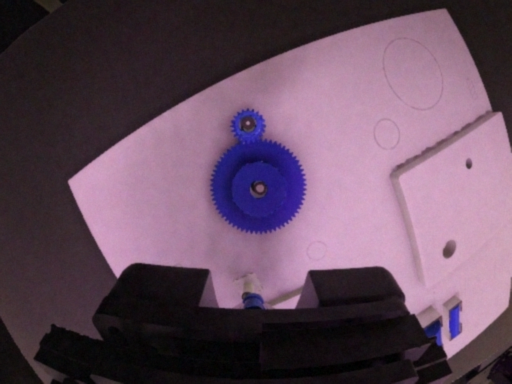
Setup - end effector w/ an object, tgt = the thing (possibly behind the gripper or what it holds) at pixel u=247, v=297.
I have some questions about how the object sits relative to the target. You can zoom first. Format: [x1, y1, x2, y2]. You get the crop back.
[210, 260, 310, 360]
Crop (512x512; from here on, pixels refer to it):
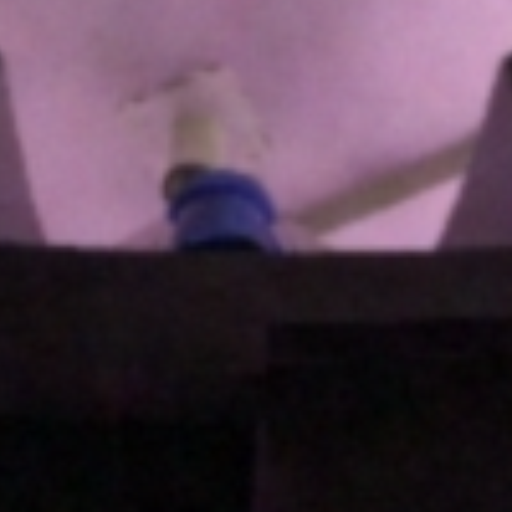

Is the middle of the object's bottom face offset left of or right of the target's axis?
right
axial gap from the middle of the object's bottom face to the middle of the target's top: 3 mm

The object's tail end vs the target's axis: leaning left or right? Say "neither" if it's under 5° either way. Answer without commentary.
neither
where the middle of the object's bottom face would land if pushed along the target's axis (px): (221, 201)
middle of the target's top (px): (192, 190)
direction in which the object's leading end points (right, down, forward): [-0.01, -0.13, 0.99]
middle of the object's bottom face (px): (220, 213)
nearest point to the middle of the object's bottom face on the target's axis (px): (191, 202)
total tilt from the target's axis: 1°
